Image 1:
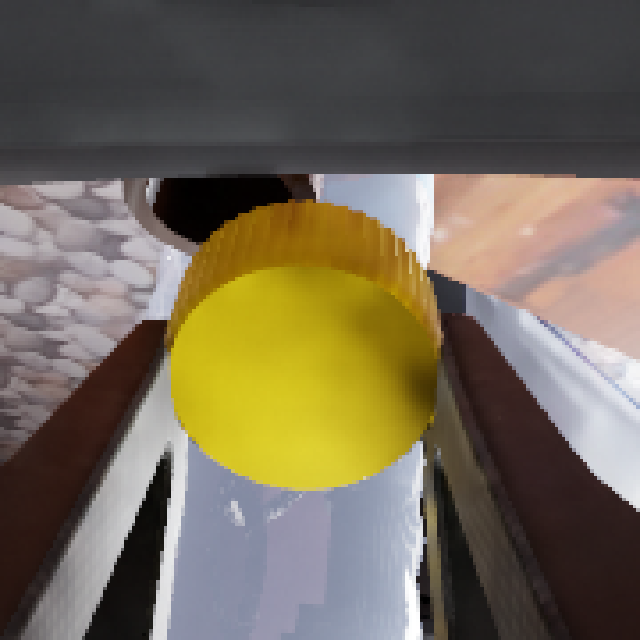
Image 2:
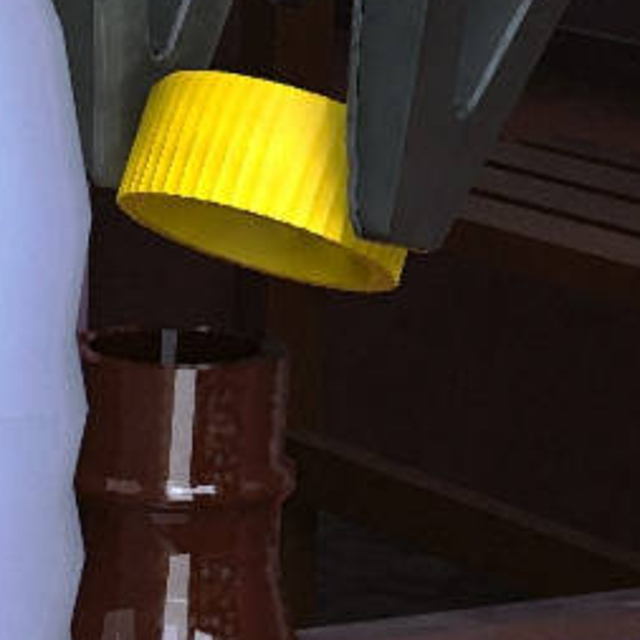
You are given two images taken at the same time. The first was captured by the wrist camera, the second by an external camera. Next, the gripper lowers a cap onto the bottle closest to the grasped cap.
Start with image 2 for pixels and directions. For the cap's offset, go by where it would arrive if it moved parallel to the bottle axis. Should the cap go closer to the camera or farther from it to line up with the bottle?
Farther

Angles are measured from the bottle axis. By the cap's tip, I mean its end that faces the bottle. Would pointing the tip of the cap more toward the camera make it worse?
Yes

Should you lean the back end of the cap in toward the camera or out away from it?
toward

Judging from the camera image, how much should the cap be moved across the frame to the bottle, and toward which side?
8 mm toward the left

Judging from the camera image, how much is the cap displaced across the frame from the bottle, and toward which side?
8 mm toward the right

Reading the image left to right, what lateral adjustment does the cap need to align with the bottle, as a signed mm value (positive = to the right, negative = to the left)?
-8 mm

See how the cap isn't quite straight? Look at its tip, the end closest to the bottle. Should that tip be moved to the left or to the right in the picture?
Right

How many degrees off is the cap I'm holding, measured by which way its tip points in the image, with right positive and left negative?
-15°

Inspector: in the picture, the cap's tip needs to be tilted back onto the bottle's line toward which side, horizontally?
Right
